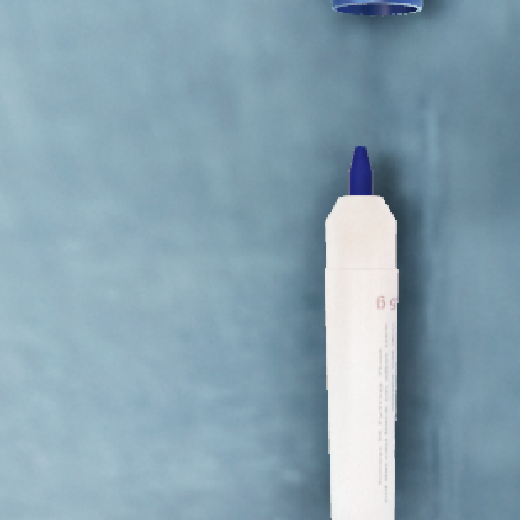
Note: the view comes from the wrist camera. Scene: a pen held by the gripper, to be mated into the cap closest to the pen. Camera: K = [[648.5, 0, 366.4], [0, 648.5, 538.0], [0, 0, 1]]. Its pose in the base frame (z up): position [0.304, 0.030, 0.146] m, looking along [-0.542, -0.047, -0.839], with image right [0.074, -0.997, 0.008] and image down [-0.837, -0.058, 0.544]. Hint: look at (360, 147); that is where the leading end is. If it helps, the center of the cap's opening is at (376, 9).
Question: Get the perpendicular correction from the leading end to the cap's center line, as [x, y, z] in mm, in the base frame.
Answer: [0.2, -2.8, -2.0]
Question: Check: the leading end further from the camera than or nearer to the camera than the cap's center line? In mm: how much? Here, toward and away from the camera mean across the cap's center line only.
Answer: 2 mm nearer
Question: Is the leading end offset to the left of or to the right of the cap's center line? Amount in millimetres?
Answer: 3 mm left
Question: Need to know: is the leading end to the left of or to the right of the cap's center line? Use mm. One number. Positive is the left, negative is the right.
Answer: 3
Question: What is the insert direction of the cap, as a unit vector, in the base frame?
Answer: [1.00, 0.07, 0.00]
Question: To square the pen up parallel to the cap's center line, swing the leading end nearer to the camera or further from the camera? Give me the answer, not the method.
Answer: Nearer
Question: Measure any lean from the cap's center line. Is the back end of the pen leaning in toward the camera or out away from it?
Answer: toward
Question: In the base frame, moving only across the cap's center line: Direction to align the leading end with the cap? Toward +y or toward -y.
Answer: -y
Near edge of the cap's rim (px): (377, 3)
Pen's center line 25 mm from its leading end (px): (361, 295)
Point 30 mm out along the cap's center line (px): (375, 210)
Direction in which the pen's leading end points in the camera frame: [0.00, -0.92, -0.39]
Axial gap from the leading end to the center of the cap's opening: 20 mm
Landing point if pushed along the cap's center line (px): (360, 7)
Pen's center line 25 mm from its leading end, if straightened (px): (360, 292)
